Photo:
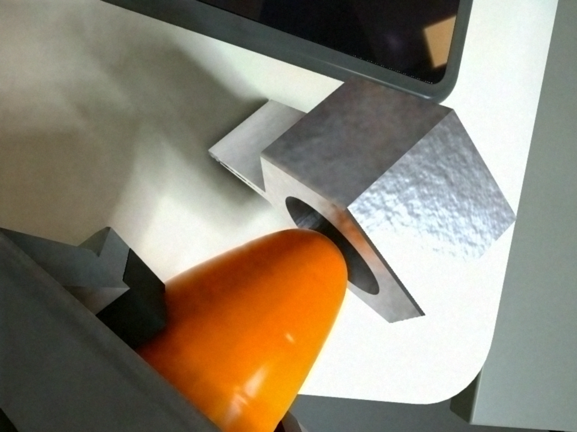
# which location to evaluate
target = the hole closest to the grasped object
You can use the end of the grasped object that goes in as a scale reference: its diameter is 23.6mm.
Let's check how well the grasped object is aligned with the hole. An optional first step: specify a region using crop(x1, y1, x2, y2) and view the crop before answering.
crop(150, 92, 490, 432)
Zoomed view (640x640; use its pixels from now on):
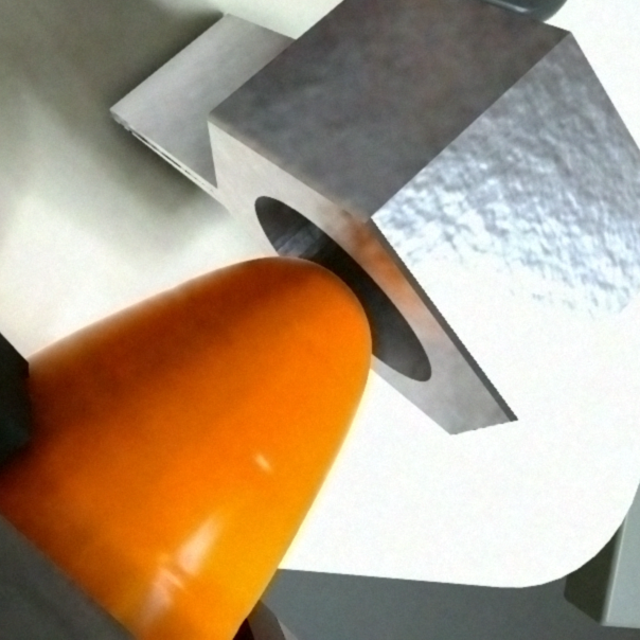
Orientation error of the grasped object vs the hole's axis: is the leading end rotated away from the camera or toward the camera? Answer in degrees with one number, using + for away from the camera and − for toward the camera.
-1
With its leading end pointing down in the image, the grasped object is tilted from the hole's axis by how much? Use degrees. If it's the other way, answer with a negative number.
0
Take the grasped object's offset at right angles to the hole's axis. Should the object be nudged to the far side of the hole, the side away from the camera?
Yes
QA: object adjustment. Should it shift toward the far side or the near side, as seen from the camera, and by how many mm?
Far side, 7.9 mm
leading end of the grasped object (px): [345, 286]
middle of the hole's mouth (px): [338, 290]
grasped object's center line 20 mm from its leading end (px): [207, 415]
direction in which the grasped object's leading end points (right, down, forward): [0.74, -0.65, 0.18]
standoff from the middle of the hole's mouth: 1.0 mm
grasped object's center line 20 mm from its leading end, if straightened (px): [208, 416]
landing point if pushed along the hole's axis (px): [351, 280]
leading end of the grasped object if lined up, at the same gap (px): [332, 295]
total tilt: 1 degree
